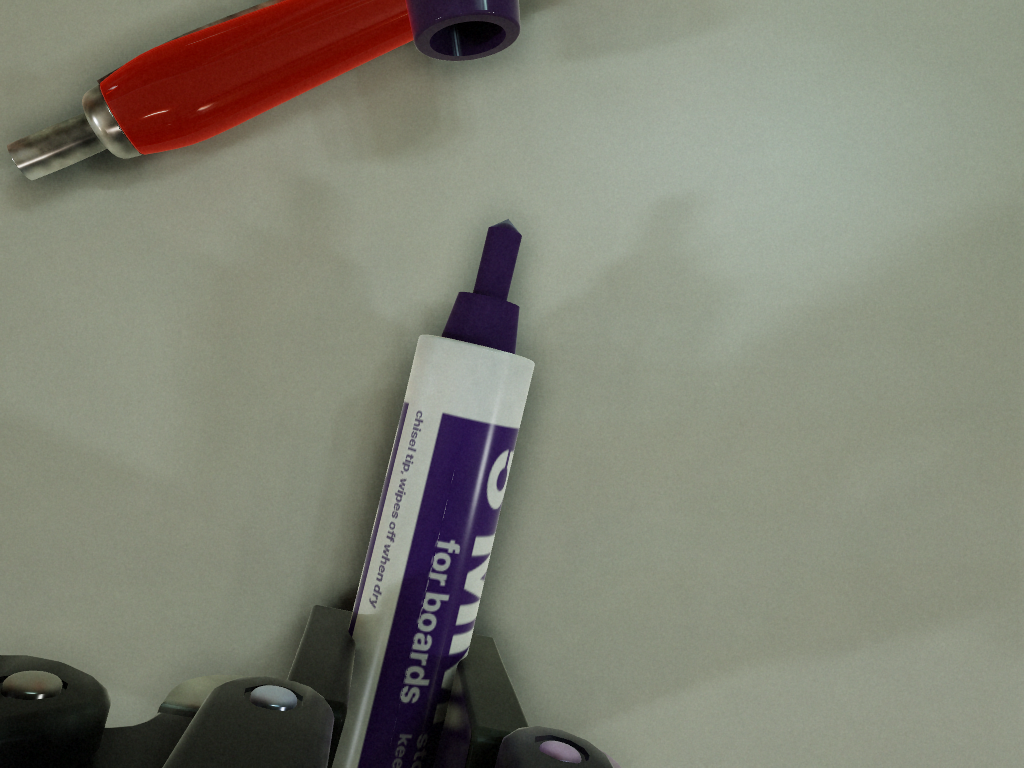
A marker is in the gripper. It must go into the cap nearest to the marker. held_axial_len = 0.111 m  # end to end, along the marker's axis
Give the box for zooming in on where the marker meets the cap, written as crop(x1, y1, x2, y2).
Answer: crop(240, 0, 820, 580)
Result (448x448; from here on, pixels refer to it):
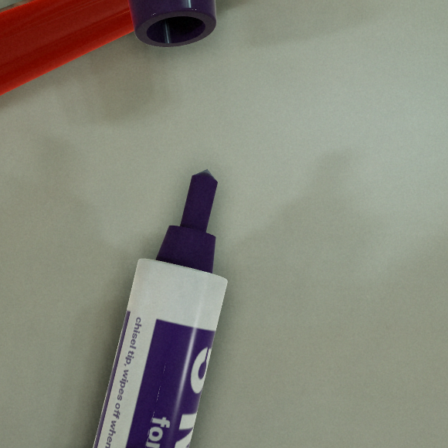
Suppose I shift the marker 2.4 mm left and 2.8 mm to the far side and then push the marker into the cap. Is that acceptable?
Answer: Not yet. Tilt the marker's rear end 20.8 degrees right and 3.3 degrees to the far side, pivoting on its leading end. Then make that move, and push it straight in.
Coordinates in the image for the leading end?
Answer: (207, 169)
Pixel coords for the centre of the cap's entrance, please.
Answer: (176, 30)
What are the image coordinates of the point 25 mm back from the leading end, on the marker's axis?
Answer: (176, 300)
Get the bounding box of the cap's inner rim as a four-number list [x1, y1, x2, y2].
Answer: [146, 16, 205, 43]
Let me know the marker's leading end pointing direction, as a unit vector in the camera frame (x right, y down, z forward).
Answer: [0.23, -0.97, 0.01]
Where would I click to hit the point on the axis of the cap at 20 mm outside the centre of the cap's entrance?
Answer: (190, 136)
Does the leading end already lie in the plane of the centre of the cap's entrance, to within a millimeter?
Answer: no
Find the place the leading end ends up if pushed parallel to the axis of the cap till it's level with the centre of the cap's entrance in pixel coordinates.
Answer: (187, 22)
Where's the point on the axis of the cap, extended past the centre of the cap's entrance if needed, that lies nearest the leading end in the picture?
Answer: (195, 173)
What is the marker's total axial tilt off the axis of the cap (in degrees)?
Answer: 21.1
